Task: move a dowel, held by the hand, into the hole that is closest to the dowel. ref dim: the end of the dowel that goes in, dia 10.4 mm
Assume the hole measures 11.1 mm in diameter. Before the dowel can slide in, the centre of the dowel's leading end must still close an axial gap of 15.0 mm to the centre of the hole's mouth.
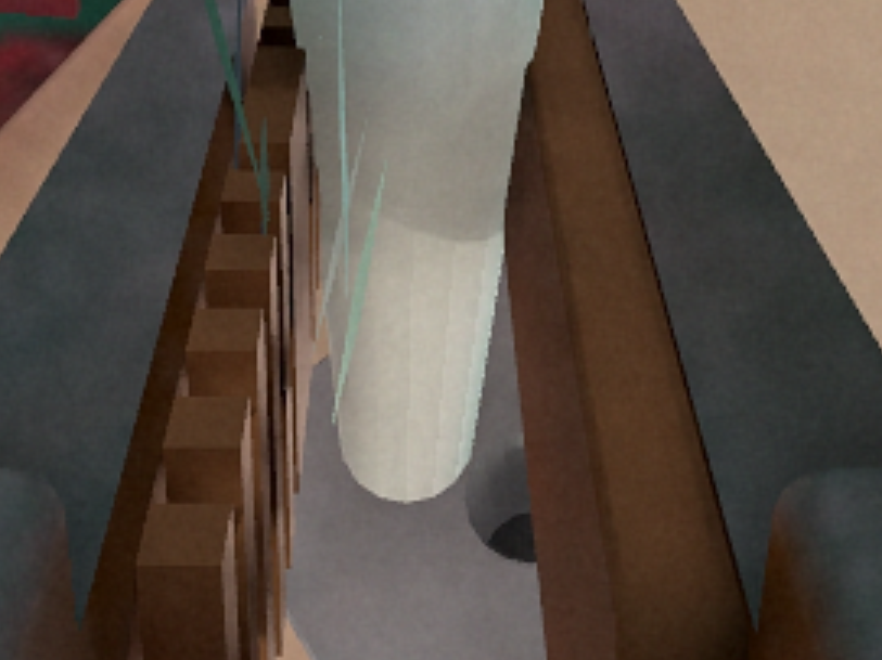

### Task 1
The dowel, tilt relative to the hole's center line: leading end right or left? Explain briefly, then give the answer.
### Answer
Leading end at (406, 436)
50 mm back along its center line: (413, 152)
If it were straight, that would be at (305, 86)
The difference has a component of 94.8 px right
At about 19.63 px/mm, that's 94.8 / 19.63 = 4.8 mm
Its back end leans asin(4.8 / 50) = 6° that way, so its leading end points left
Answer: Left

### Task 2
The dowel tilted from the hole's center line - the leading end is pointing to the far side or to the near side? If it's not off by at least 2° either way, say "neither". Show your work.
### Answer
Leading end at (406, 436)
50 mm back along its center line: (413, 152)
If it were straight, that would be at (305, 86)
The difference has a component of 80.8 px to the near side
At about 16.4 px/mm, that's 80.8 / 16.4 = 4.9 mm
Its back end leans asin(4.9 / 50) = 6° that way, so its leading end points to the far side
Answer: Far side

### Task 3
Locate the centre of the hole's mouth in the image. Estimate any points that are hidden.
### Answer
(529, 495)

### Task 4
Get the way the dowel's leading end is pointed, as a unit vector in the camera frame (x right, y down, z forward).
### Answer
[-0.03, 0.55, 0.84]

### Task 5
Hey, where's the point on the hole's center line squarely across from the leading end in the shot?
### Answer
(521, 432)

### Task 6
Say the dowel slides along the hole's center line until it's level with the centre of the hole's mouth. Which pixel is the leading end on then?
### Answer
(424, 498)
